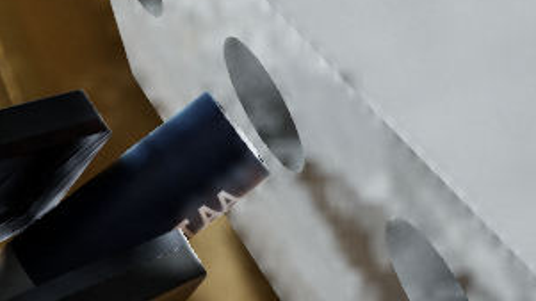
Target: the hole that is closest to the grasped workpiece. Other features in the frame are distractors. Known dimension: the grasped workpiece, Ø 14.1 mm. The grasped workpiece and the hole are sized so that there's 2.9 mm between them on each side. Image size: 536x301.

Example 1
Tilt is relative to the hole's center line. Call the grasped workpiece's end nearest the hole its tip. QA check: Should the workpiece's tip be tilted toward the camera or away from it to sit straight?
The tip should be tilted 16° away from the camera.
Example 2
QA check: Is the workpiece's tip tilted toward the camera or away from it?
The tip is tilted 16° toward the camera.
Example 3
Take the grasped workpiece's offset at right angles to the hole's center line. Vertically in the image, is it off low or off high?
Low
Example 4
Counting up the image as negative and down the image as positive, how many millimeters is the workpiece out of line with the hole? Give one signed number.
+2 mm
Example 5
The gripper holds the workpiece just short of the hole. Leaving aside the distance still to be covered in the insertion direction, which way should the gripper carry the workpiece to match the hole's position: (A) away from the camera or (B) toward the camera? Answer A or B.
B
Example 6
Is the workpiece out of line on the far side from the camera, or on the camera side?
On the far side from the camera, 2 mm.
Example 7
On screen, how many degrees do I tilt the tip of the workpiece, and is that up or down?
9°, down
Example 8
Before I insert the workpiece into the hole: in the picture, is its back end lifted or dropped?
Dropped
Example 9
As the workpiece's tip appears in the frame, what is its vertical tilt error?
Tip tilted up
